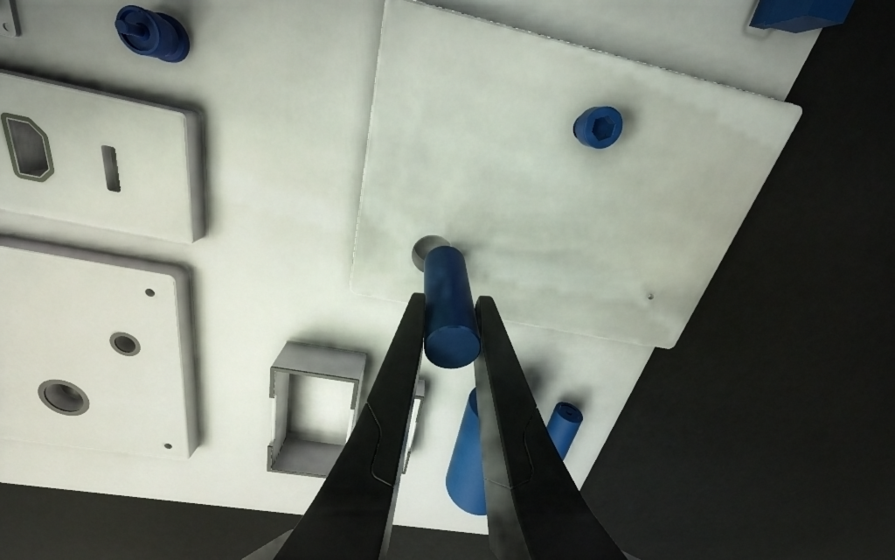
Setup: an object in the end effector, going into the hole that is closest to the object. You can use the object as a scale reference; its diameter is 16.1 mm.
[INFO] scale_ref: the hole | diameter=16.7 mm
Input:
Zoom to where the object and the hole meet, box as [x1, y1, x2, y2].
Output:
[340, 170, 520, 350]
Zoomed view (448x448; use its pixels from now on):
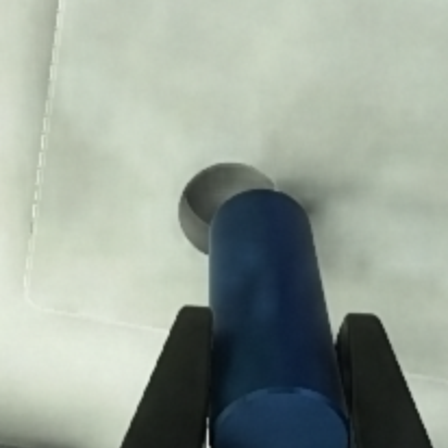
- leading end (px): (260, 233)
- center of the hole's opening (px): (231, 212)
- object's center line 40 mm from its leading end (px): (275, 394)
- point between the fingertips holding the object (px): (264, 321)
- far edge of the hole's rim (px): (232, 260)
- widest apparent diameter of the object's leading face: 102 px
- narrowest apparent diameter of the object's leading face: 89 px
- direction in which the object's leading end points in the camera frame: [-0.05, -0.52, 0.85]
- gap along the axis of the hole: 5.8 mm
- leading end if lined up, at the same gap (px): (231, 225)
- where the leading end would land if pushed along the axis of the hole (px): (259, 220)

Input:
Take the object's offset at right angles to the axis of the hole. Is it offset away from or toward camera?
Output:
Away

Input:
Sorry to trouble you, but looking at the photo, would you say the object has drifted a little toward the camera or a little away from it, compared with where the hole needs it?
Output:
away

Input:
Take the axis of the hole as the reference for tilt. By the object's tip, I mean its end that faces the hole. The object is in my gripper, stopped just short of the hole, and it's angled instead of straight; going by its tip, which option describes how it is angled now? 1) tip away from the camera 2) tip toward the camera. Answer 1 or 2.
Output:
2
